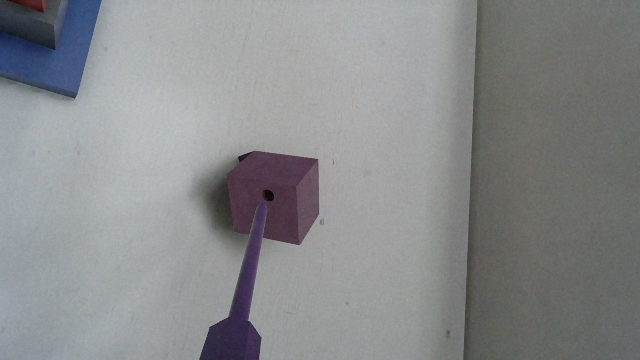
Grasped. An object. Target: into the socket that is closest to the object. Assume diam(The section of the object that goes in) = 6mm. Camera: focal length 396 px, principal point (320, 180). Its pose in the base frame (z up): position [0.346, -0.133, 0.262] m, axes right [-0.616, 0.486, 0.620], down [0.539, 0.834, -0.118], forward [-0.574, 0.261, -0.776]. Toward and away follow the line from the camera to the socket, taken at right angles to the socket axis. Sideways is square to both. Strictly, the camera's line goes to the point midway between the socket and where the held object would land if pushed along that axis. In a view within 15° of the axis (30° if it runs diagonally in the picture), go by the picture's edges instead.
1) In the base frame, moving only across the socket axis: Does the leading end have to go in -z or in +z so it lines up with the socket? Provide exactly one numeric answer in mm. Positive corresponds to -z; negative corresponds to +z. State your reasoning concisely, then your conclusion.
Move right ≈ -0.6 mm, along [-0.14, 0.93, 0.33]
Move away from the camera ≈ 4.5 mm, along [0.37, 0.36, -0.86]
z: -0.6 × 0.33 + 4.5 × -0.86 = -4.1 mm
Final answer: +4.1
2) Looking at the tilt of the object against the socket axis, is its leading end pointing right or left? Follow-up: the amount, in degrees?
9° left
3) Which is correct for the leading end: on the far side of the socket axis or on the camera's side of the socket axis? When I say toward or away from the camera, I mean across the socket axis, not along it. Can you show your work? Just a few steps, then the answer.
Leading end at (263, 202), socket at (267, 195)
Gap along the axis ≈ 12.4 mm
Pushed straight in, it lands at (272, 191)
Its miss has a component of 5.9 px towards the camera
Scale that way ≈ 1.31 px/mm
Offset = 5.9 / 1.31 = 4.5 mm
Final answer: Camera's side
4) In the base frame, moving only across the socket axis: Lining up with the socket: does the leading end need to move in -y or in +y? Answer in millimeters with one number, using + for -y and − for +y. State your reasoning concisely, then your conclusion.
Move right ≈ -0.6 mm, along [-0.14, 0.93, 0.33]
Move away from the camera ≈ 4.5 mm, along [0.37, 0.36, -0.86]
y: -0.6 × 0.93 + 4.5 × 0.36 = 1.1 mm
Final answer: -1.1
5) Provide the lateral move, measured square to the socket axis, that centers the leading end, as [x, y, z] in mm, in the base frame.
[1.7, 1.1, -4.0]
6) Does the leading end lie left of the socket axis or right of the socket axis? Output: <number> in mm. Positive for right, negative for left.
+0.6
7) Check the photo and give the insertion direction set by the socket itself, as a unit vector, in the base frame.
[-0.92, 0.00, -0.40]
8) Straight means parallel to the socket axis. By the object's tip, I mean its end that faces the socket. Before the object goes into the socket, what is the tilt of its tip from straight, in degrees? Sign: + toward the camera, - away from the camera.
-25°
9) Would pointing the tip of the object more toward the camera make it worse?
No
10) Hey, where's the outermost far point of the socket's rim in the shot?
(264, 199)
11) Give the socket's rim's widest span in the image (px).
14
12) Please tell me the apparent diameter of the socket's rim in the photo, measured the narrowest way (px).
11
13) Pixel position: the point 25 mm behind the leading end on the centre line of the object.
(260, 217)
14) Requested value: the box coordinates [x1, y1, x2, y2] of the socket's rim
[261, 189, 274, 201]
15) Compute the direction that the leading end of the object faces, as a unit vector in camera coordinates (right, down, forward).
[-0.07, -0.25, 0.97]
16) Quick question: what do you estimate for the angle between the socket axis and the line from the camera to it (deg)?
40
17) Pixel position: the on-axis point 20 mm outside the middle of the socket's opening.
(252, 212)
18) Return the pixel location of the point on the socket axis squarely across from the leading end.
(258, 205)
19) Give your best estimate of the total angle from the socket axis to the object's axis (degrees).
26
